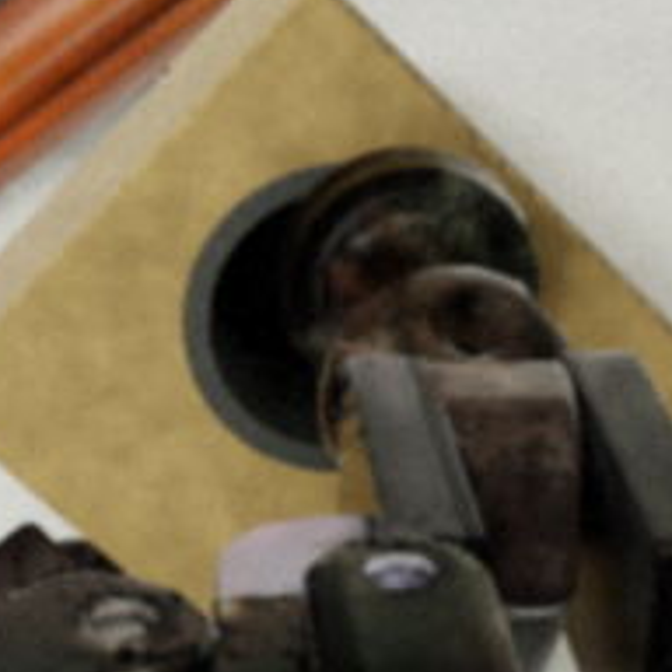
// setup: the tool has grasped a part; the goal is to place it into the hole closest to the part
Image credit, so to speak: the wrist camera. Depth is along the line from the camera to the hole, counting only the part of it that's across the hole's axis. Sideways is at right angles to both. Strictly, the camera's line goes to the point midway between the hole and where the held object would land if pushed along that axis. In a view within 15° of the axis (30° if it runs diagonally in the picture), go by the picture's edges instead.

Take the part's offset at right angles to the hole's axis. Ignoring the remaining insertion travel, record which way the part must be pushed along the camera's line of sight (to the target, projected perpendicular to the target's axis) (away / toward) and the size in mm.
Away, 2.8 mm
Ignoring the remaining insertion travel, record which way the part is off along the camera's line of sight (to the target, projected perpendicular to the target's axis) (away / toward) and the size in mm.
Toward, 2.8 mm
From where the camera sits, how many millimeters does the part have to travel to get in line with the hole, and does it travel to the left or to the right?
8.8 mm, to the left
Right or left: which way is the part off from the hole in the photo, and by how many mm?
Right, 8.8 mm
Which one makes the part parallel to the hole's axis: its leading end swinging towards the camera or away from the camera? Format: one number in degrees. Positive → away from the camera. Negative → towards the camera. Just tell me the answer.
0
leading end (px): [403, 272]
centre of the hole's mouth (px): [342, 321]
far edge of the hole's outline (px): [390, 437]
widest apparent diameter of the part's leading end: 260 px
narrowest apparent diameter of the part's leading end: 246 px
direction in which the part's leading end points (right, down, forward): [-0.02, -0.35, 0.94]
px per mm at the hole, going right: 8.5
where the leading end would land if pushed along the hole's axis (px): [402, 271]
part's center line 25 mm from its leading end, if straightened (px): [432, 329]
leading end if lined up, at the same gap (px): [342, 323]
